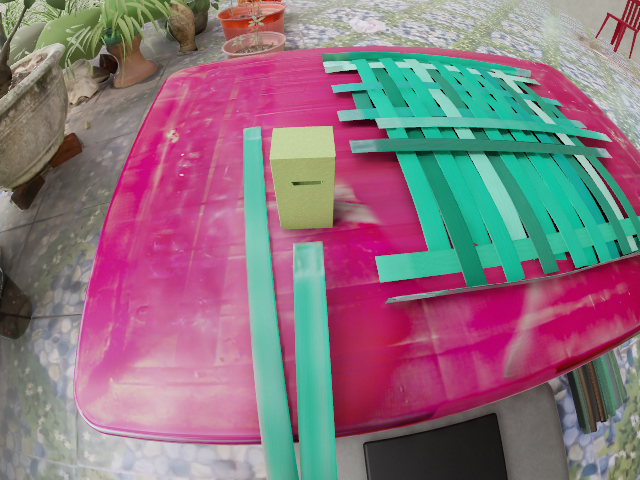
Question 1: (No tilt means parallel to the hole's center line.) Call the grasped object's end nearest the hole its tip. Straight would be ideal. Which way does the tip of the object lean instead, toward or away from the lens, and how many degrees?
Toward the lens, 4°
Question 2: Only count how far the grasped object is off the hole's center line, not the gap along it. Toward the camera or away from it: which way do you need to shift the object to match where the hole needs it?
Toward
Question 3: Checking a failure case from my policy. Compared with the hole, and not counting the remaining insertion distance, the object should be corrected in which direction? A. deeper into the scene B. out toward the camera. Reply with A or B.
B
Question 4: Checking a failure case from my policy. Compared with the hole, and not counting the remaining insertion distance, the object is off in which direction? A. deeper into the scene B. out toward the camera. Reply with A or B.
A
